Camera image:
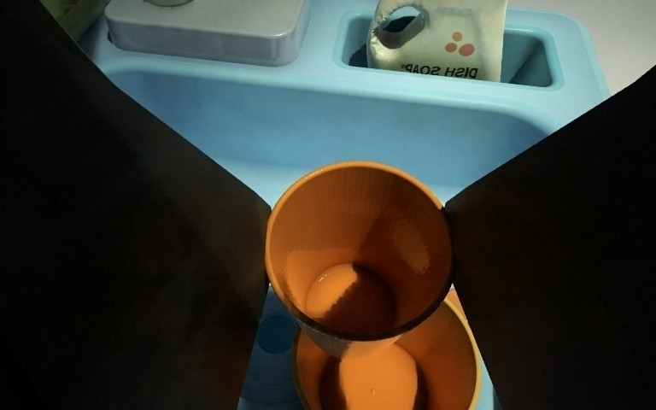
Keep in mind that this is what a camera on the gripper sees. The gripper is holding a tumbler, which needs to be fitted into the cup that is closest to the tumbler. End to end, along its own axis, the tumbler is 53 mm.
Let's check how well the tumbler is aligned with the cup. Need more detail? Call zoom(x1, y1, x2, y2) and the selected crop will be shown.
zoom(140, 40, 510, 410)
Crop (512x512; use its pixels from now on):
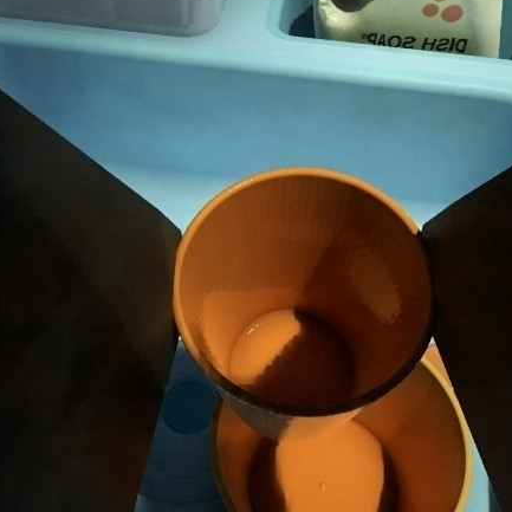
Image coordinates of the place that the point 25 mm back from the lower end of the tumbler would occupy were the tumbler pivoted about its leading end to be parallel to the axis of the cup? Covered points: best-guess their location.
(298, 319)
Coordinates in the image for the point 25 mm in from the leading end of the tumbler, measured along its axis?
(296, 337)
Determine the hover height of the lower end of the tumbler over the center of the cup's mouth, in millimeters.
7.0 mm
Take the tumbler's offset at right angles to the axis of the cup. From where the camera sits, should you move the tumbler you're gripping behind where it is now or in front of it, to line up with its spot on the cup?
In front
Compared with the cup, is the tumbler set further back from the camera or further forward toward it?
Further back
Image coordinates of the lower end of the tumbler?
(291, 373)
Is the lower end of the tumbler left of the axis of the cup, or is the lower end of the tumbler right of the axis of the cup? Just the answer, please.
Left
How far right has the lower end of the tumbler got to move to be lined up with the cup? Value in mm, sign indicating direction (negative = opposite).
13.7
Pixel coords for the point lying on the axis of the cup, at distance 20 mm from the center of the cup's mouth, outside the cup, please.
(352, 401)
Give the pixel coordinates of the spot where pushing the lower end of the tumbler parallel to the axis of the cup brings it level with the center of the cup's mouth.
(289, 385)
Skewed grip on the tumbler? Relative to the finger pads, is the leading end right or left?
Left
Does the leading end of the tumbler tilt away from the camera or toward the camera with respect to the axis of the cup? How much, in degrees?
Away, 8°
